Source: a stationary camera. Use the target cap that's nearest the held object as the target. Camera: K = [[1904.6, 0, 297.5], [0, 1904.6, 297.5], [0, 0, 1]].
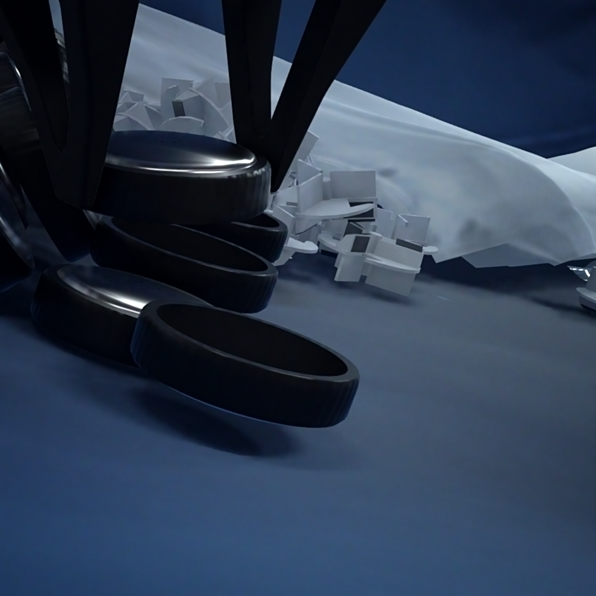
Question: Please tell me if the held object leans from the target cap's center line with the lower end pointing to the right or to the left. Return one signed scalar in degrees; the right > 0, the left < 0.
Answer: 13
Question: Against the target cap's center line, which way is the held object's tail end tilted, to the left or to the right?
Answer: left
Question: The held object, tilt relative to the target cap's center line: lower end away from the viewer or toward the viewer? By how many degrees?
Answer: away, 6°
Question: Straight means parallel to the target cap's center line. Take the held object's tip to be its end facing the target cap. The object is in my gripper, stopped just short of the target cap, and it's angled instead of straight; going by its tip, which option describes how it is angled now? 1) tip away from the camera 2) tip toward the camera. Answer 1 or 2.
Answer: 1
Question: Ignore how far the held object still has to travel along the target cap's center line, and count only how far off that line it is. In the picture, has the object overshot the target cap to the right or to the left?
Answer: It has overshot to the left.
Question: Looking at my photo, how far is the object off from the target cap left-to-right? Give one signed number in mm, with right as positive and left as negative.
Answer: -2.5 mm
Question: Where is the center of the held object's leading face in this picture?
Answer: (164, 198)
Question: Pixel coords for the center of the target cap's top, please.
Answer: (146, 285)
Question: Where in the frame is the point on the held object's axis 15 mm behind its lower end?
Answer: (167, 144)
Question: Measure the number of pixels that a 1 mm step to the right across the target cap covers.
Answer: 3.7
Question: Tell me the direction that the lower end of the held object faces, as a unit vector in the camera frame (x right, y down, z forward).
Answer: [-0.09, 0.96, 0.28]
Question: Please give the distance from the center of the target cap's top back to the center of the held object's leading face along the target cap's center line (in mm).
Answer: 24.1 mm
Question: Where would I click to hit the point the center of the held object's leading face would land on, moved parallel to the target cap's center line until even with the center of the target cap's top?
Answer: (138, 281)
